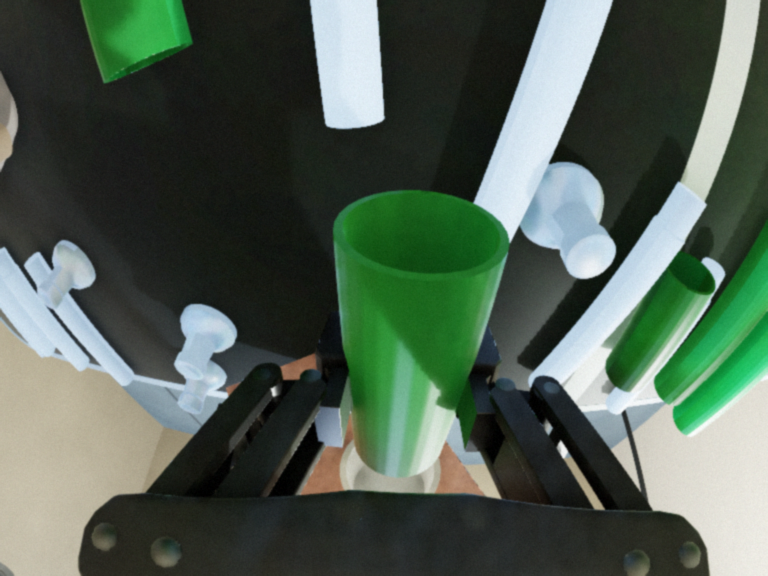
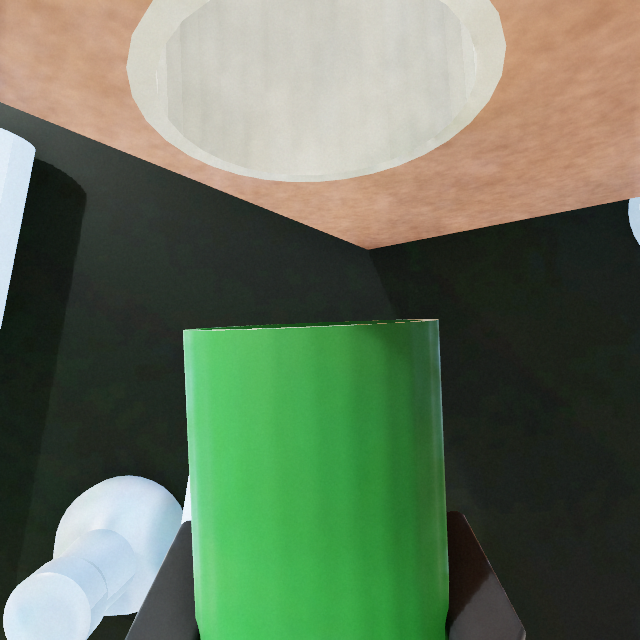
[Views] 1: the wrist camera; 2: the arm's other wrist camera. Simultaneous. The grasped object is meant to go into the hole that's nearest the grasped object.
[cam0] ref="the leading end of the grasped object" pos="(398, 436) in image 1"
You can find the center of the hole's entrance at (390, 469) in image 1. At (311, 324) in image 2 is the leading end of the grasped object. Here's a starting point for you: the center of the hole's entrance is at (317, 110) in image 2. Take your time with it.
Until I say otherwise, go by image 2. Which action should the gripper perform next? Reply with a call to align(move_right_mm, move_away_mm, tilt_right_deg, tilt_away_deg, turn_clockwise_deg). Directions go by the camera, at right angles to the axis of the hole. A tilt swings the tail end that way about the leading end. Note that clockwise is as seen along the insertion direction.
align(2.1, -4.9, 1, -4, 0)

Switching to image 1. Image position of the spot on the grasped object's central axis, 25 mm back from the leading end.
(403, 397)

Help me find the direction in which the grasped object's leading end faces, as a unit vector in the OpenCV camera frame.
[-0.02, 0.77, 0.64]

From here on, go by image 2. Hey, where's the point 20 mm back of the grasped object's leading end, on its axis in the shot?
(318, 484)

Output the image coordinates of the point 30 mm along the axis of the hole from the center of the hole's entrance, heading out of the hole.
(331, 370)

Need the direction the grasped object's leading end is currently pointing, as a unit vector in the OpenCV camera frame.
[-0.04, -1.00, -0.01]

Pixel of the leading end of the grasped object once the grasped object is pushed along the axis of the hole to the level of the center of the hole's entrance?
(301, 134)

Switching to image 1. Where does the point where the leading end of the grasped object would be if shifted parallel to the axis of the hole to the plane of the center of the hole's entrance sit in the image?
(396, 457)
